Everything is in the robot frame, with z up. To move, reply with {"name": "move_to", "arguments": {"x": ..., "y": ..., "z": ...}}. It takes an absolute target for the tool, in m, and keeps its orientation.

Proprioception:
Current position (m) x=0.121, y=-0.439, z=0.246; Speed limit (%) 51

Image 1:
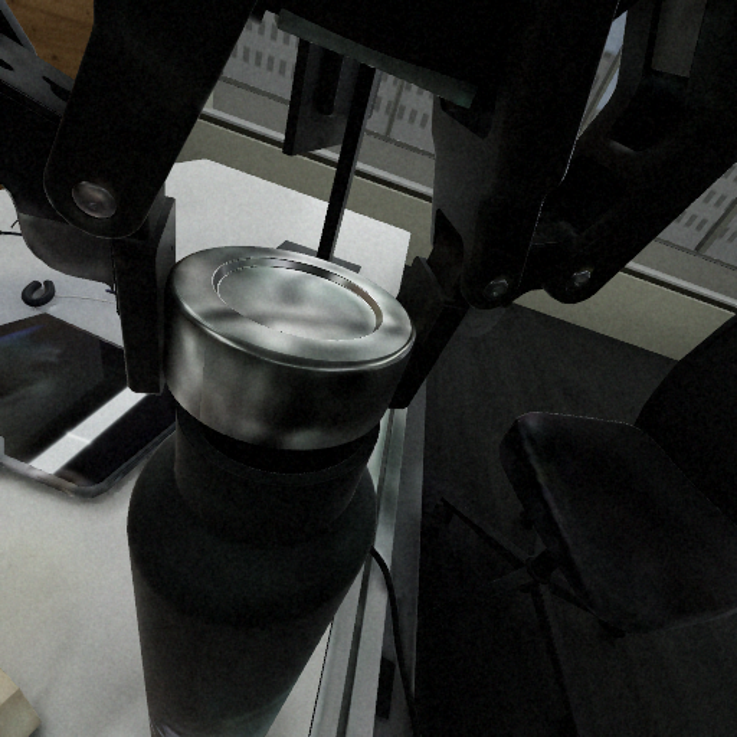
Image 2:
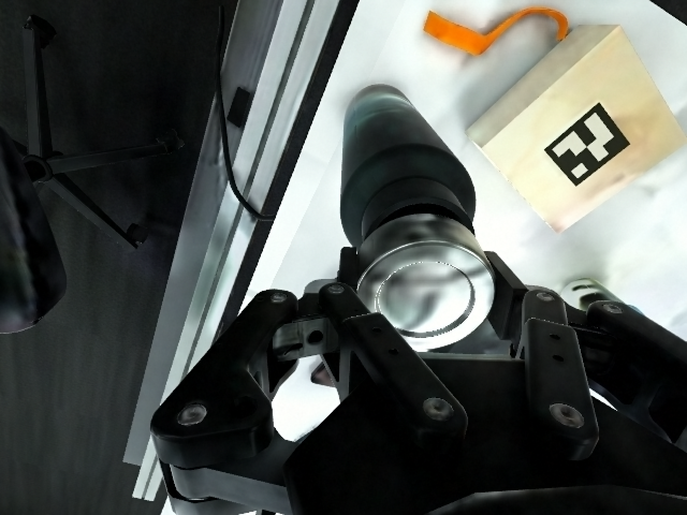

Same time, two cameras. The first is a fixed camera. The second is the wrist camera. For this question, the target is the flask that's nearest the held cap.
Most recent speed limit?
51%

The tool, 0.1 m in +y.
{"name": "move_to", "arguments": {"x": 0.121, "y": -0.339, "z": 0.246}}
